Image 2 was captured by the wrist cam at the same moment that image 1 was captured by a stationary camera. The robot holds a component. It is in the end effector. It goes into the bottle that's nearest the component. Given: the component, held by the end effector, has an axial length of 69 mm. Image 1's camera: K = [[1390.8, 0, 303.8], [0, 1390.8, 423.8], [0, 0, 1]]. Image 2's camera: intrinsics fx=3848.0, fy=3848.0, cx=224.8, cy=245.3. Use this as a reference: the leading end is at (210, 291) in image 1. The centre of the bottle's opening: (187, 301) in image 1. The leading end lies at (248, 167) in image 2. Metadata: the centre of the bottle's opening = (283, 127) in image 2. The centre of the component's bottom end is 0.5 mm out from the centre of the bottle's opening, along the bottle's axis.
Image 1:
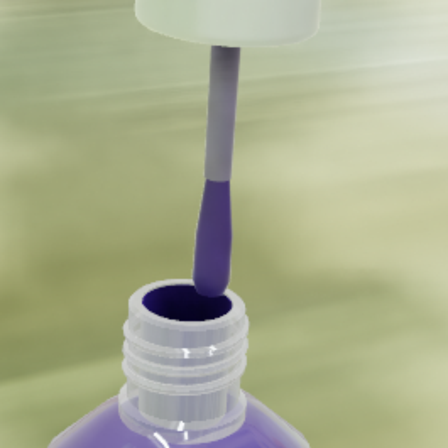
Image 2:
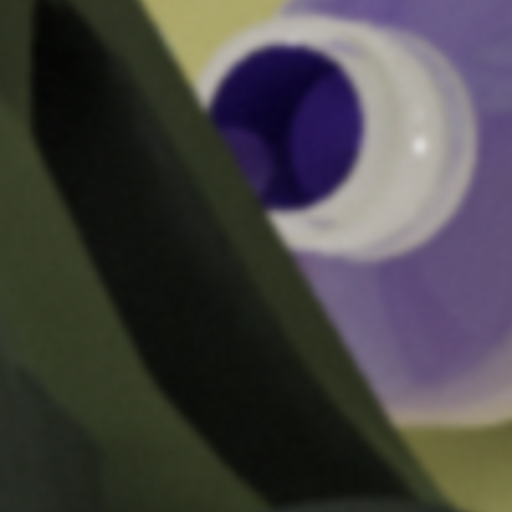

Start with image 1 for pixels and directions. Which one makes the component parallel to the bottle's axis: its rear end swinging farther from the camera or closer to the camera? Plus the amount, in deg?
1° closer
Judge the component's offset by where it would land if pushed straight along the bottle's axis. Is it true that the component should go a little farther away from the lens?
No
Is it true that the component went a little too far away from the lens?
Yes
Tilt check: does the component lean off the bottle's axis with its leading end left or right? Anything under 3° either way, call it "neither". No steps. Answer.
neither
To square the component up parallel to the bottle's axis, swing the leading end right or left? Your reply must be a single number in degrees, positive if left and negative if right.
0
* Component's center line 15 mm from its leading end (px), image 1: (219, 152)
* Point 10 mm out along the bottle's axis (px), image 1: (191, 210)
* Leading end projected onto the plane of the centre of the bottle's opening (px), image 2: (251, 167)
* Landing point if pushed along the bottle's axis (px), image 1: (210, 295)
